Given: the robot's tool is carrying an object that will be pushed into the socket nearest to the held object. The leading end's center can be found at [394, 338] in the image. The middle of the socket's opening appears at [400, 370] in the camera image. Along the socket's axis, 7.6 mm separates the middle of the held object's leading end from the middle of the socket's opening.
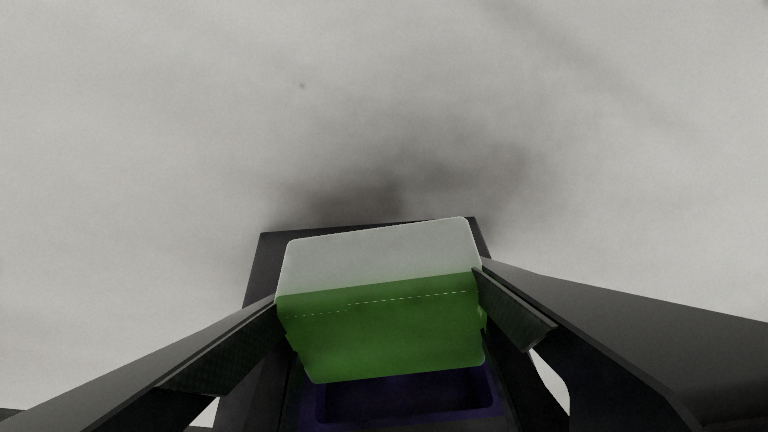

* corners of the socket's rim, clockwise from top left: [319, 338], [471, 325], [495, 407], [314, 424]

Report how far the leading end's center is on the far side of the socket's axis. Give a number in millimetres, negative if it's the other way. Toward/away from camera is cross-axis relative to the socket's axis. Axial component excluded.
7
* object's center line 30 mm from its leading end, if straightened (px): [393, 278]

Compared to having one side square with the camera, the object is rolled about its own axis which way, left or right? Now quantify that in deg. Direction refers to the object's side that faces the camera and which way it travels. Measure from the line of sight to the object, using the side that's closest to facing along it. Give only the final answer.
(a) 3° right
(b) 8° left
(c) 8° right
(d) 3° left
b

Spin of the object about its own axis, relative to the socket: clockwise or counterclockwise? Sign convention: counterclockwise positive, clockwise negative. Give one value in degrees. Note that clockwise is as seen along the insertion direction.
-2
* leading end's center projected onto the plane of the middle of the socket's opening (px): [394, 350]
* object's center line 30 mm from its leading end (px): [380, 277]
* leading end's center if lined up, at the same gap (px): [400, 358]
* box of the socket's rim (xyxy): [314, 325, 495, 424]

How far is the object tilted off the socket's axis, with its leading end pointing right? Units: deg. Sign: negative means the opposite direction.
7

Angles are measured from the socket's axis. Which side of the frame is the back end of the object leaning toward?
Left
